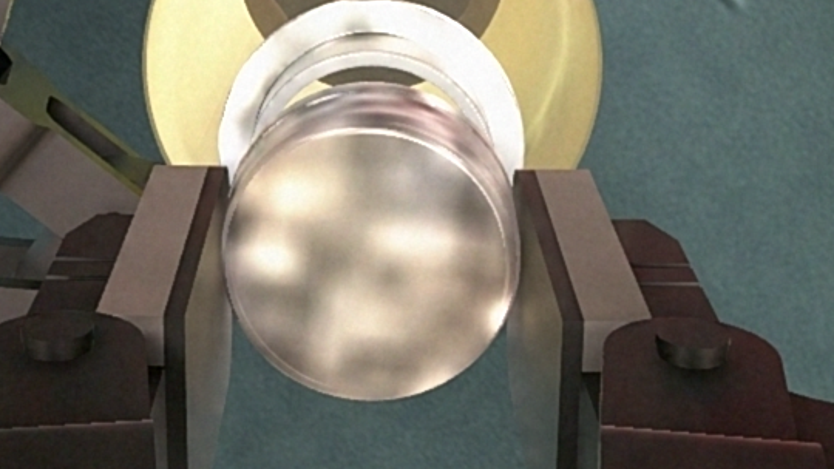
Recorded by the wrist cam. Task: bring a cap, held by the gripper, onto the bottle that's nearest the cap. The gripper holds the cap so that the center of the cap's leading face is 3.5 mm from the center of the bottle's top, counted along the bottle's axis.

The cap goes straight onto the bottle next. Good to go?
Not yet. Tilt the cap's back end 2° up in the image, pivoting on its leading end. Shift the cap 3.8 mm up in the image. Then slide it straight on.
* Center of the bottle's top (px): [371, 174]
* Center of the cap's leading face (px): [370, 221]
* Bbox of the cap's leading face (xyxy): [226, 81, 516, 358]
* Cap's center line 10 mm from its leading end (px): [370, 255]
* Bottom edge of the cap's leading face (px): [370, 358]
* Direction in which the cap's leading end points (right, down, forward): [0.03, -0.21, 0.98]
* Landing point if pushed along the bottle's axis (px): [370, 212]
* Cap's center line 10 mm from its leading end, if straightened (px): [371, 251]
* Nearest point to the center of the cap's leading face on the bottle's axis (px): [371, 183]
